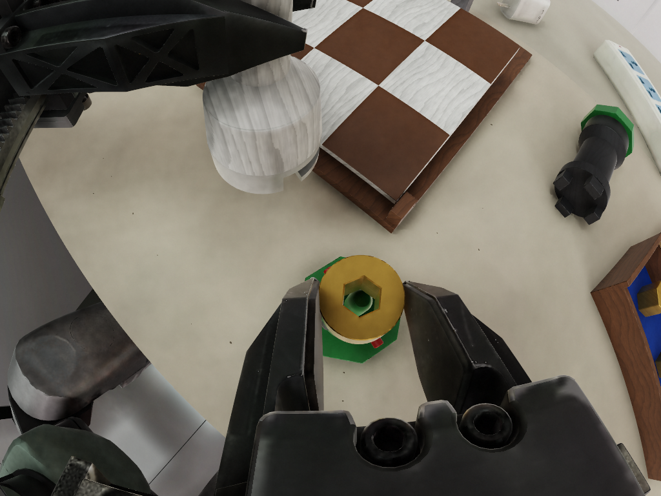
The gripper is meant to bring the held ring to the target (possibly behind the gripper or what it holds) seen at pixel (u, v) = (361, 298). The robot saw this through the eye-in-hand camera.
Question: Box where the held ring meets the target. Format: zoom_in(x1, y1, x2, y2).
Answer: zoom_in(300, 250, 410, 360)
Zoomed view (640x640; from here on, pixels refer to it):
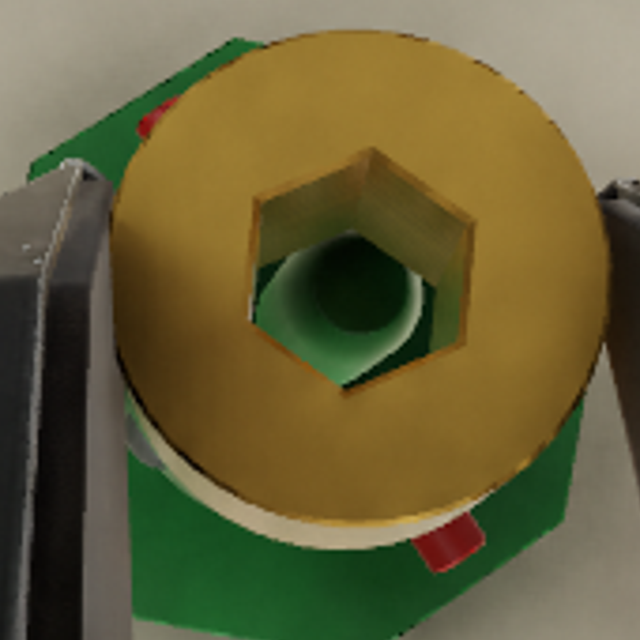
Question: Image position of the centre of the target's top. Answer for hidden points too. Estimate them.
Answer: (359,285)
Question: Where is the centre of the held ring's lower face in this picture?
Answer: (341,330)
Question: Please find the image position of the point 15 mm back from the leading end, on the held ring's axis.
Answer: (356,278)
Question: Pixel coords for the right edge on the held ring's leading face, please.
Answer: (559,324)
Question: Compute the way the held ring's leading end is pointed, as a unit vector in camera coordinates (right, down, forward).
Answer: [0.03, 0.35, 0.94]
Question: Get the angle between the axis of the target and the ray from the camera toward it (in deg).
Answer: 13°
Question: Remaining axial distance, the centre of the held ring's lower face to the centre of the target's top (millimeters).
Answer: Can't tell exactly from nearly end-on: roughly 0 to 9 mm. A side view would settle it.
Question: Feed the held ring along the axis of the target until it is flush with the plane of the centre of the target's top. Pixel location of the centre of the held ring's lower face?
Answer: (335,335)
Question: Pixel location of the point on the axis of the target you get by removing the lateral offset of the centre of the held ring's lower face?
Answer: (365,278)
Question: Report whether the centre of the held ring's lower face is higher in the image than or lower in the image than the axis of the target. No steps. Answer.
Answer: lower
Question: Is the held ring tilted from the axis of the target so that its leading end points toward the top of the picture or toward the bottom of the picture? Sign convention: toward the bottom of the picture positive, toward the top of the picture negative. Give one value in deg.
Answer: +2
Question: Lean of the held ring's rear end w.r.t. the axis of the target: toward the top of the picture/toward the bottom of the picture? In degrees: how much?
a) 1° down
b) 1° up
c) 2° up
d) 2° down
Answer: c
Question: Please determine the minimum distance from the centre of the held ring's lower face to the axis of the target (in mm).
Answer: 3.4 mm
